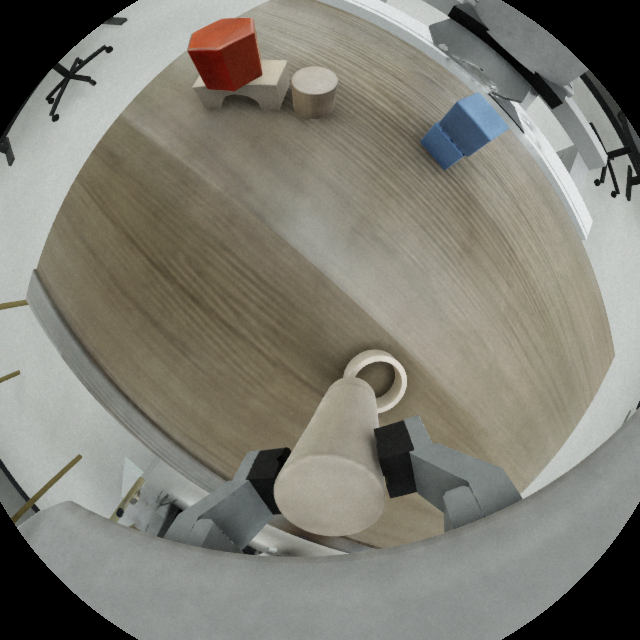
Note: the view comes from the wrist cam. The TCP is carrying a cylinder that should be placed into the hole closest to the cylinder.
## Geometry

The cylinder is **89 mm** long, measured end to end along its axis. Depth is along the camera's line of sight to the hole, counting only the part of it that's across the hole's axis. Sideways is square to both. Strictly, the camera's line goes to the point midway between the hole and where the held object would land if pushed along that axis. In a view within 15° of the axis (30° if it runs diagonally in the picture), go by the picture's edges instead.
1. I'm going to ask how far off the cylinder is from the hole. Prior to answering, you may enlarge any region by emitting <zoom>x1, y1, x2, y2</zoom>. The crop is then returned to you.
<zoom>210, 290, 520, 600</zoom>
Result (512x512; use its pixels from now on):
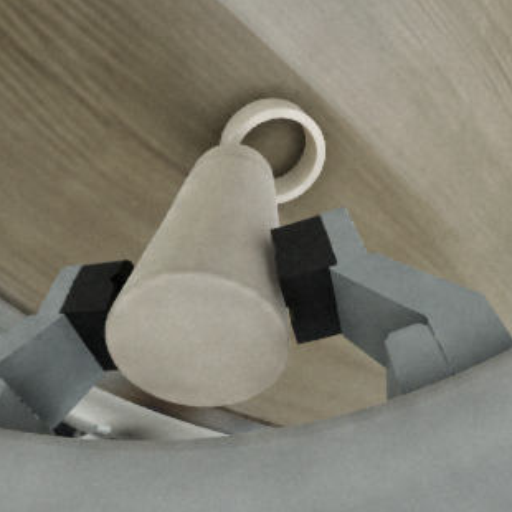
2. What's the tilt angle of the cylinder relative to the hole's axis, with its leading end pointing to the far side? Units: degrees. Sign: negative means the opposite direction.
14.3
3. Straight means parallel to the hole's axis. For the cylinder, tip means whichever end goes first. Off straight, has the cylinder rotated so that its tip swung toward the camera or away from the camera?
Away from the camera
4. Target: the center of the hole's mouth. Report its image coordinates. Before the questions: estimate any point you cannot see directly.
[276, 158]
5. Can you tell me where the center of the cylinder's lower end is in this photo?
[231, 183]
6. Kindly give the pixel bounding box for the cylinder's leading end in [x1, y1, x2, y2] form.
[190, 143, 273, 222]
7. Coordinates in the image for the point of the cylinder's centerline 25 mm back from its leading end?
[226, 209]
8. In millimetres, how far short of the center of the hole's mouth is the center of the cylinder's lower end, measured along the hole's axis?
13.1 mm
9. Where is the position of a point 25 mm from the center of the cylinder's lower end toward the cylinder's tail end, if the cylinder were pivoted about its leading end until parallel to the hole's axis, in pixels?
[244, 221]
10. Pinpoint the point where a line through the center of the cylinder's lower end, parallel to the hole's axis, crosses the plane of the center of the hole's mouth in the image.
[226, 168]
